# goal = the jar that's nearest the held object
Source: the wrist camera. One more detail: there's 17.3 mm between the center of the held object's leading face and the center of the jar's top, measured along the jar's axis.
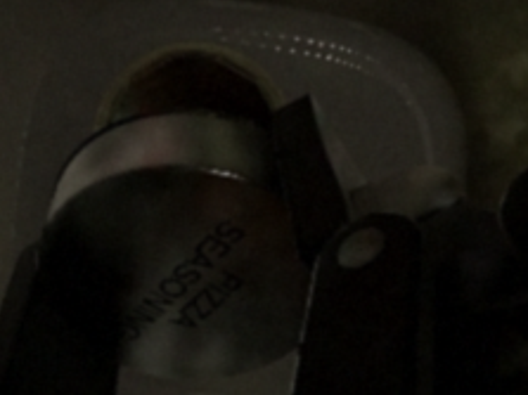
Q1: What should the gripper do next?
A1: Tilt the held object's tail end 3° right and 27° toward the top of the picture, pivoting on its leading end. Shift the held object 1.0 mm right and 9.9 mm toward the top of the picture. Then slide it straight on.
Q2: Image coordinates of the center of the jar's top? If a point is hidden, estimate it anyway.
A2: [194, 152]
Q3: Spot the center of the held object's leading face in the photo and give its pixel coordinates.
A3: [189, 226]
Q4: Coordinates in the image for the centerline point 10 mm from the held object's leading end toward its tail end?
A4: [187, 268]
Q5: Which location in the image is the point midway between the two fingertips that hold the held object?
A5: [188, 215]
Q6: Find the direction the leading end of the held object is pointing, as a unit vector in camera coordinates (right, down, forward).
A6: [-0.06, -0.43, 0.90]
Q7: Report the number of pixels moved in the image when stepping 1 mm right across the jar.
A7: 5.5
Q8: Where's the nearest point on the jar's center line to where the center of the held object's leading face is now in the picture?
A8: [195, 165]
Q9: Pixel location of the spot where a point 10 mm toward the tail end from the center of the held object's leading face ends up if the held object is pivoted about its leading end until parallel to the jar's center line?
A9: [189, 241]
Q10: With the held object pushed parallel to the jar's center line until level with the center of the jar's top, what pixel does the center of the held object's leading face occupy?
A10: [189, 205]
